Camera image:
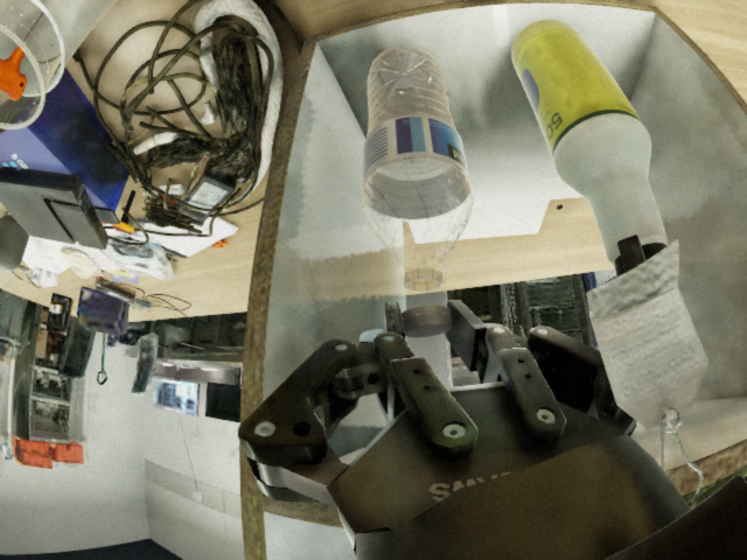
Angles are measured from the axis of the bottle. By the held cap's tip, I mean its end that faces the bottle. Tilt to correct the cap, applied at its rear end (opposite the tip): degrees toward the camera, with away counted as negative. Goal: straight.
-2°
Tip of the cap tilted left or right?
Left
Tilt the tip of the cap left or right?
Right
